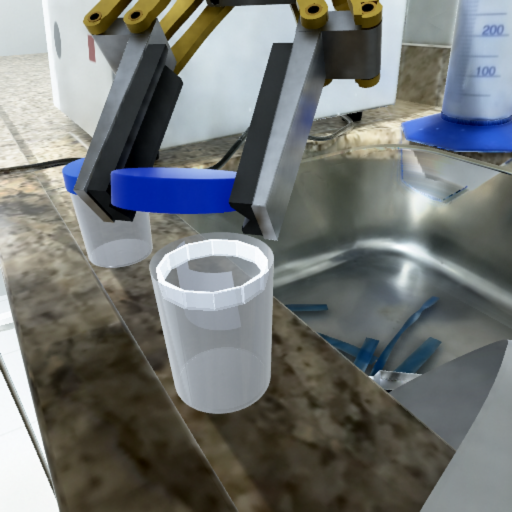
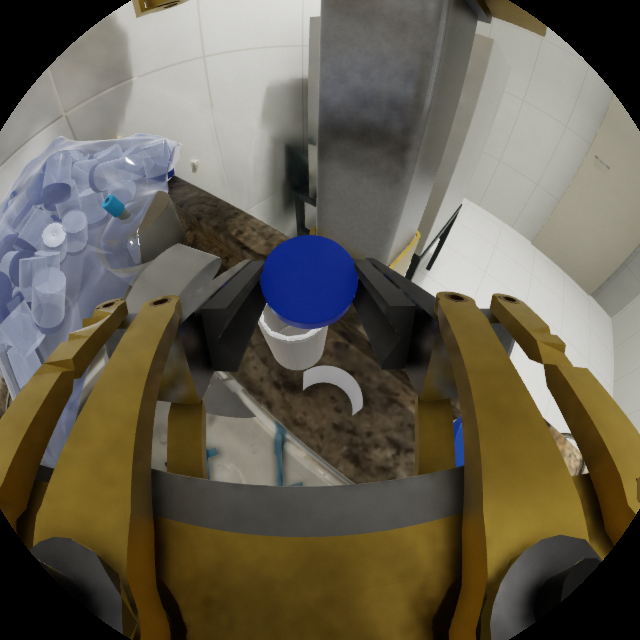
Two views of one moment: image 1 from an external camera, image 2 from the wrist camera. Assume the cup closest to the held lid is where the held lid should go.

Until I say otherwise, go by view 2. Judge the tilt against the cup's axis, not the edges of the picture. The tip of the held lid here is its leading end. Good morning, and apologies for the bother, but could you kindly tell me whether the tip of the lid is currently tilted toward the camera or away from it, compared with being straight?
Away
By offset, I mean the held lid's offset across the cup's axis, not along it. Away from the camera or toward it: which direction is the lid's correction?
Away from the camera.
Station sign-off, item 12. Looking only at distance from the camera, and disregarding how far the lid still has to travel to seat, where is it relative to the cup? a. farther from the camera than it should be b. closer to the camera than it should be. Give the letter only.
b
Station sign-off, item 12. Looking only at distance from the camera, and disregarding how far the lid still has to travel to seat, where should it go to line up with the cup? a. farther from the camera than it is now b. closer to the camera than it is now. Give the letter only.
a
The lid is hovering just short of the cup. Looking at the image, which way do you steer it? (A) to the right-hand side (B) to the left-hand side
B
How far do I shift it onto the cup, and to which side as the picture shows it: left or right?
9.7 mm to the left
